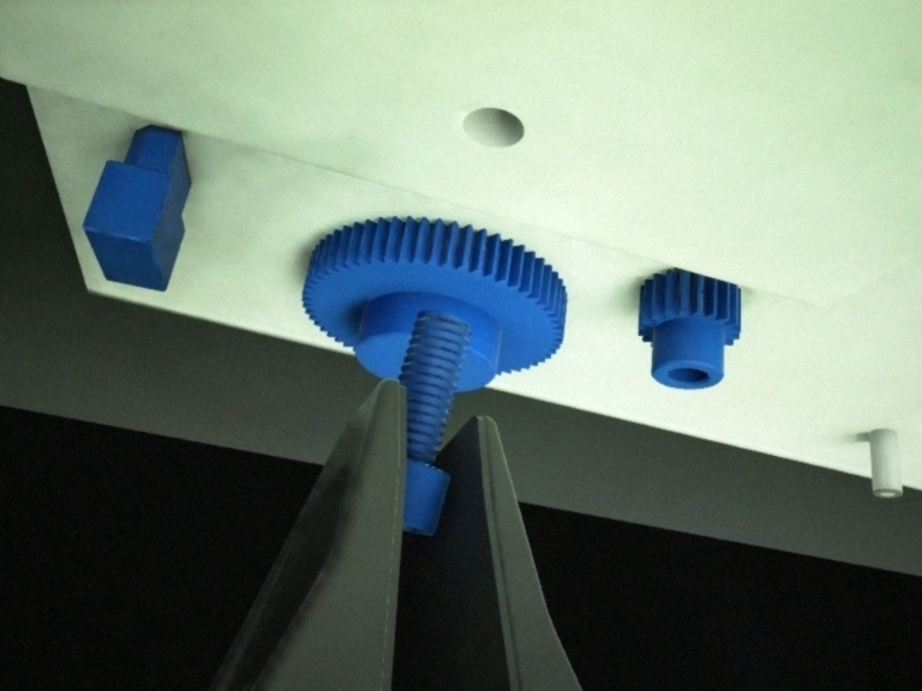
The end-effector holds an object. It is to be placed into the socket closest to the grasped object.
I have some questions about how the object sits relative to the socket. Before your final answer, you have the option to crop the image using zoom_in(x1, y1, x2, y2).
zoom_in(220, 0, 760, 540)
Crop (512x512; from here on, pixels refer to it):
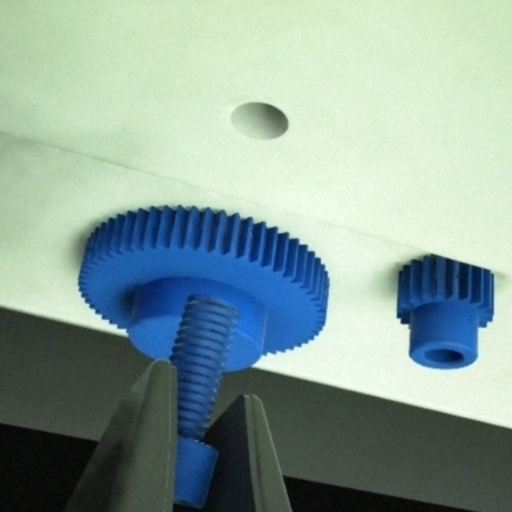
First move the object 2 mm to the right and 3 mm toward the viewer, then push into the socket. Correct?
No. Tilt the object's tail end 7 deg to the right and 8 deg toward the viewer, pivoting on its leading end. Then make that move, and guide it straight in.
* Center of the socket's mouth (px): [259, 122]
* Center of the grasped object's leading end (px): [213, 305]
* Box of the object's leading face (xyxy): [186, 294, 241, 315]
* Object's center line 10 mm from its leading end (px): [195, 370]
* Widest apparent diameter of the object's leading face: 56 px
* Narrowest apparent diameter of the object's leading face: 16 px
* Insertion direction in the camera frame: [0.14, -0.90, 0.40]
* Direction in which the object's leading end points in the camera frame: [0.26, -0.93, 0.27]
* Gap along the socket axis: 31 mm
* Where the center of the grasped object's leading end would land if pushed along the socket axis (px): [242, 131]
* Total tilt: 11 deg
